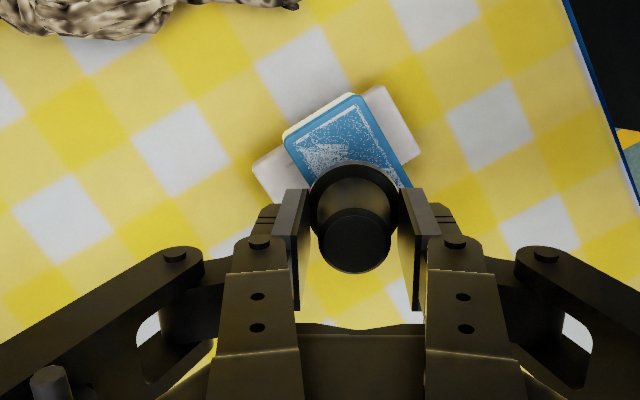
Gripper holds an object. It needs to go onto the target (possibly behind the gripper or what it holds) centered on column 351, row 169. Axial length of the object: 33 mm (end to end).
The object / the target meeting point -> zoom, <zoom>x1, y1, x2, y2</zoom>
<zoom>190, 70, 520, 400</zoom>
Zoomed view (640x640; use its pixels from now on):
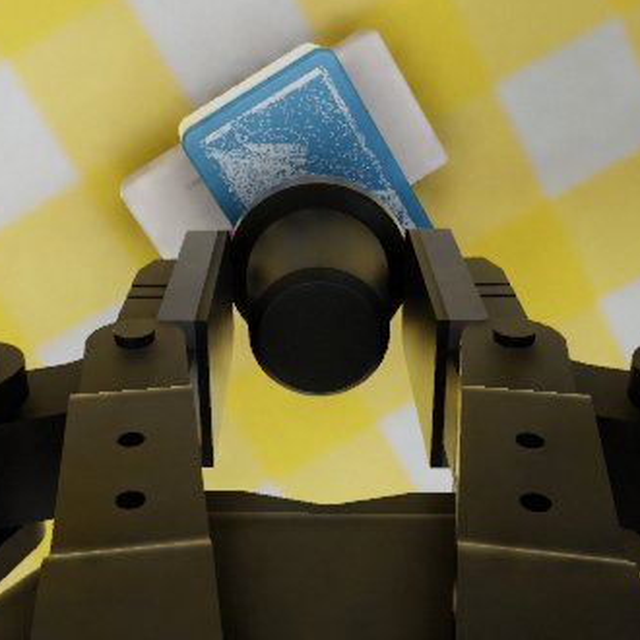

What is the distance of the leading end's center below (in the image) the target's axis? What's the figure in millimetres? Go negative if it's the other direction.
+10.7

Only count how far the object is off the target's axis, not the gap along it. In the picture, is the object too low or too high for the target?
It's too low in the picture.

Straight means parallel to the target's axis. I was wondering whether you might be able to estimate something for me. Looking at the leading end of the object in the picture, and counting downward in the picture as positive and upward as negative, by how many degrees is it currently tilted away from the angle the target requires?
-4°

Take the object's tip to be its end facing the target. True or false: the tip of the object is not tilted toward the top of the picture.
False

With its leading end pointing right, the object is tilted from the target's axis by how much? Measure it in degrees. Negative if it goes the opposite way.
+9

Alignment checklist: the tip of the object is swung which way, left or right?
right
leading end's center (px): [317, 259]
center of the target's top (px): [313, 192]
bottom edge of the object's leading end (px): [315, 340]
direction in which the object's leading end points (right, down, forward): [0.05, -0.33, 0.94]

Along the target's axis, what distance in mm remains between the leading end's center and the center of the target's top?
Hard to tell from nearly end-on: about 0 to 8 mm. A look from the side would settle it.
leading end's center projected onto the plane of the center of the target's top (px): [312, 250]
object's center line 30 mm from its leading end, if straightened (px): [352, 313]
